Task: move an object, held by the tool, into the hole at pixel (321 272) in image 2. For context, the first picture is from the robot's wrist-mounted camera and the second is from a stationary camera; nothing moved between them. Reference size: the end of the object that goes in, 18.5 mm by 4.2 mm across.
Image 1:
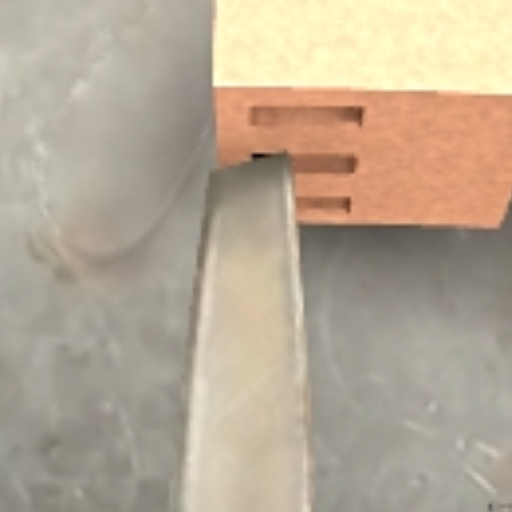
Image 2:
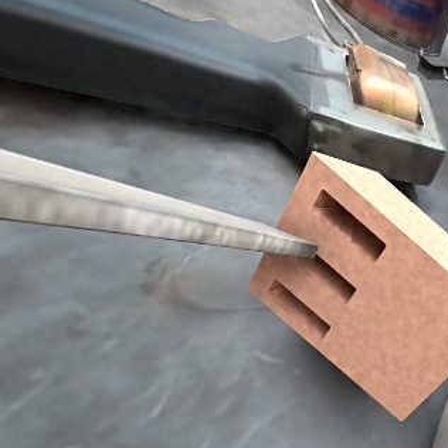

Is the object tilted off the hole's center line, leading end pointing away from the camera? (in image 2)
yes

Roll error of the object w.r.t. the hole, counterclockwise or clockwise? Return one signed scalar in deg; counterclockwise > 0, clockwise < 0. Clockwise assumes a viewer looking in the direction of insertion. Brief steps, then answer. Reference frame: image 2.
Across its leading end, its midline runs from (285, 248) to (289, 234)
Matched to the hole, that would run from (283, 246) to (291, 235)
So it's rolled about 20° counterclockwise
Answer: 20

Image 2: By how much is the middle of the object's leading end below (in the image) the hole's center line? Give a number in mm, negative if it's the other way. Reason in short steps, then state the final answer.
Leading end at (287, 241), hole at (321, 272)
Gap along the axis ≈ 2.5 mm
Pushed straight in, it lands at (294, 240)
Its miss has a component of 36.4 px up in the image
Scale that way ≈ 3.81 px/mm
Offset = 36.4 / 3.81 = 9.6 mm
Answer: -9.6

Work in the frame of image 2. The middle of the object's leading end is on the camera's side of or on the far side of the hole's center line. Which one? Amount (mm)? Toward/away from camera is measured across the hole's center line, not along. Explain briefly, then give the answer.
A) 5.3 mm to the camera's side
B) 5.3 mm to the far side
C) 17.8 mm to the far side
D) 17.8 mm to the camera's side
Image 2: leading end at (287, 241), hole at (321, 272)
Image 1: leading end at (250, 167), hole at (304, 164)
Let g be the gap along the axis, d the offset away from image 2's camera, and s the offset downward in image 2
s ≈ -9.5 mm
In image 2 it looks 5.0 mm out along the axis: 0.65 g + 0.76 d + 0.07 s = 5.0
In image 1 it looks -10.6 mm across the axis (right is positive): -0.69 d + 0.73 s = -10.6
Solving: g = 2.5 mm, d = 5.3 mm
Answer: B

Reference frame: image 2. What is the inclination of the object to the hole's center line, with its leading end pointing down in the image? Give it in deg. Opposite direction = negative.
10

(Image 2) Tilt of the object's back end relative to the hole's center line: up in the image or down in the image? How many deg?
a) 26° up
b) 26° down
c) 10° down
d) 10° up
d
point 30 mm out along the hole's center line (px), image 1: (306, 296)
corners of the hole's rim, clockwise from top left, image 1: (250, 153), (358, 155), (355, 175), (251, 173)
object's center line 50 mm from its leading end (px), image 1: (245, 364)
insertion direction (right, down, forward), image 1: [0.05, -0.92, 0.39]
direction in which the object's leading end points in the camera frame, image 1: [0.06, -0.78, 0.62]
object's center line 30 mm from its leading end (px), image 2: (157, 214)
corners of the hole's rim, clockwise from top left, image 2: (297, 236), (357, 288), (345, 306), (286, 256)
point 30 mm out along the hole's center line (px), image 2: (203, 303)
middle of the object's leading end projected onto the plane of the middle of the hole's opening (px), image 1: (250, 157)

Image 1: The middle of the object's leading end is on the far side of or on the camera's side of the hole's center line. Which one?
camera's side

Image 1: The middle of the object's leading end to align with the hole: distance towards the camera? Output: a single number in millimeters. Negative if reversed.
-2.4
